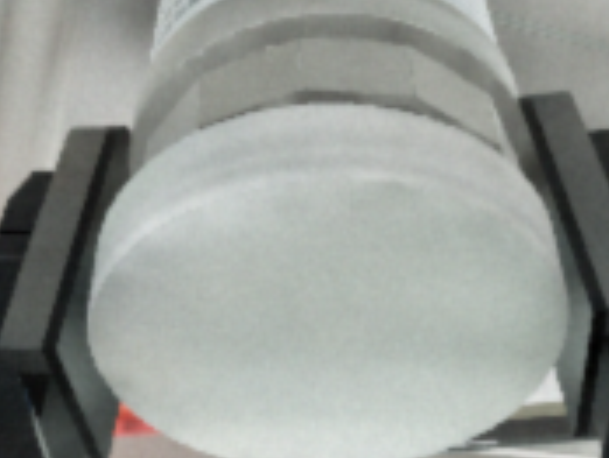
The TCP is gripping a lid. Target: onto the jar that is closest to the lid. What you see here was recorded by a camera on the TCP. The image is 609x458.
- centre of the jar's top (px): (333, 240)
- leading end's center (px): (326, 275)
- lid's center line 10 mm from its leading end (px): (329, 346)
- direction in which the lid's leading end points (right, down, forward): [-0.07, -0.72, 0.69]

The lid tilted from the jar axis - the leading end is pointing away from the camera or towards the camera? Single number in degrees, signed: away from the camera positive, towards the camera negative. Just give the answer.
0
